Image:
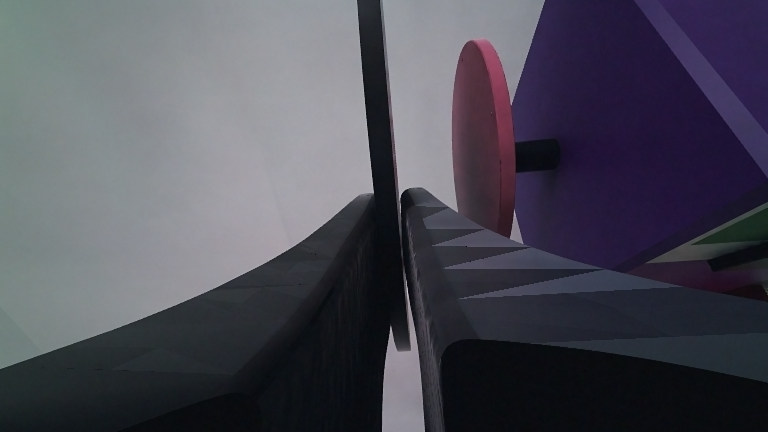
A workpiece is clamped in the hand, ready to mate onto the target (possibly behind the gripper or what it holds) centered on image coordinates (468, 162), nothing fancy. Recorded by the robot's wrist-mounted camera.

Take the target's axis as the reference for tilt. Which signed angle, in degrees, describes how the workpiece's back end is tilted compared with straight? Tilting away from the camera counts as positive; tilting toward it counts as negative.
-2°
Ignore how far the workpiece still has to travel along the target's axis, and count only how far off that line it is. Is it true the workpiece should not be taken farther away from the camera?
Yes
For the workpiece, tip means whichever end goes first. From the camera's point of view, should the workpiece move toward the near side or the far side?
Toward the near side.
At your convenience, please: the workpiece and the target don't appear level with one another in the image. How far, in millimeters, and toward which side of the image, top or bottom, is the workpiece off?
Toward the top, 6 mm
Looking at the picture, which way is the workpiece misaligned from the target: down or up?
Up
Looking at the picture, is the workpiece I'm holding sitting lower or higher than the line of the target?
higher
